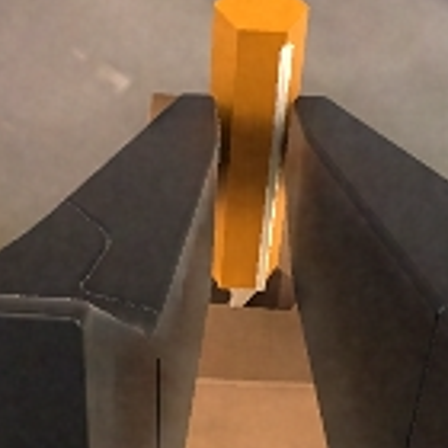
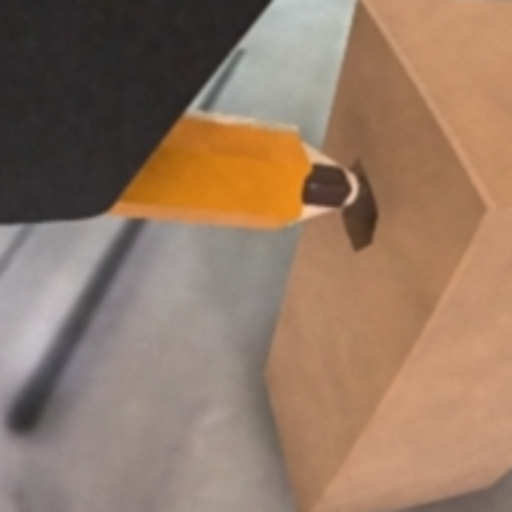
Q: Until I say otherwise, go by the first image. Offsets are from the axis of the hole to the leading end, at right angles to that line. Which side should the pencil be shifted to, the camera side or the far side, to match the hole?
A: The far side, 8.2 mm.
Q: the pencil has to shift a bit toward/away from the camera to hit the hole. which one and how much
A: away, 8.2 mm
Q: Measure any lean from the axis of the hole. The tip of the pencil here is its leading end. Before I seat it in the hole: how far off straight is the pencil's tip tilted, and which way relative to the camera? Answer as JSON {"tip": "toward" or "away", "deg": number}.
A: {"tip": "away", "deg": 15.6}
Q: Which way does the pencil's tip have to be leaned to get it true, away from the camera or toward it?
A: Toward
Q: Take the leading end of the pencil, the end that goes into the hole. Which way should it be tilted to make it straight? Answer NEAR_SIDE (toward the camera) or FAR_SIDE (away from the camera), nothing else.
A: NEAR_SIDE
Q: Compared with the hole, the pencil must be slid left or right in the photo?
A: Right
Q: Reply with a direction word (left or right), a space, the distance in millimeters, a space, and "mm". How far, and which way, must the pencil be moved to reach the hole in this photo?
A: right 3.9 mm
